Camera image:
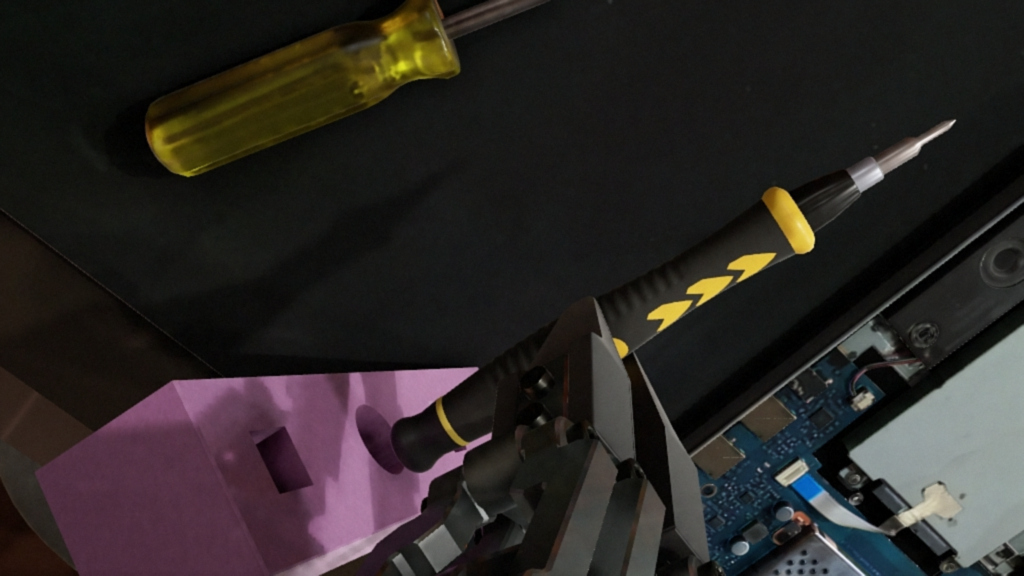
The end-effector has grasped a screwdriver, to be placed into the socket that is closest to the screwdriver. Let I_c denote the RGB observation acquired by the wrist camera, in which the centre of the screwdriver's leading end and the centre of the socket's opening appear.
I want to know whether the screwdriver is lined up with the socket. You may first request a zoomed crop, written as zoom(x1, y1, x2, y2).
zoom(320, 376, 520, 576)
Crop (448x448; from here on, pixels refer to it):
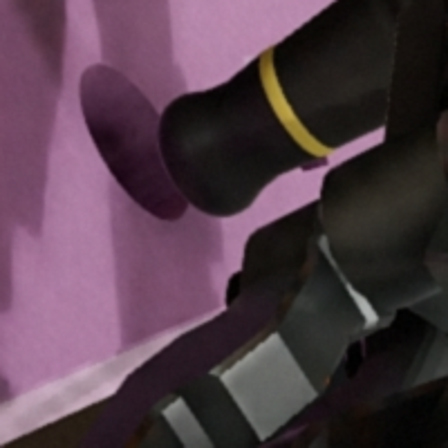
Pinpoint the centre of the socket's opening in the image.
x=135, y=141
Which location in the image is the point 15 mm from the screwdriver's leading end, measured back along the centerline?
x=307, y=95
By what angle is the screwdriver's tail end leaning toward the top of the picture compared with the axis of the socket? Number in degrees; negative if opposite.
-0.2
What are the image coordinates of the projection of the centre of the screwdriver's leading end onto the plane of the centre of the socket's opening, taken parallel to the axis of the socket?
x=144, y=193
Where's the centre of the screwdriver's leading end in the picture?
x=184, y=169
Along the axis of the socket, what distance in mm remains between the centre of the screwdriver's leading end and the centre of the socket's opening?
5 mm
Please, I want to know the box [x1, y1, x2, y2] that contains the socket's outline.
[79, 63, 189, 221]
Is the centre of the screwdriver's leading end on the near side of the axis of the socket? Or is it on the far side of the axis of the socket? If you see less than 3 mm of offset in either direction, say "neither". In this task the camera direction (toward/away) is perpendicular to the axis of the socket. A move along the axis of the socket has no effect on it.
near side
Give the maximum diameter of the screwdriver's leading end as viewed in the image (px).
122
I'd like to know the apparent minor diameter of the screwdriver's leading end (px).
49
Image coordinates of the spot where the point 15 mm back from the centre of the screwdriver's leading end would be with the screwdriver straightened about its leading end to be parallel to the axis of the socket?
x=307, y=95
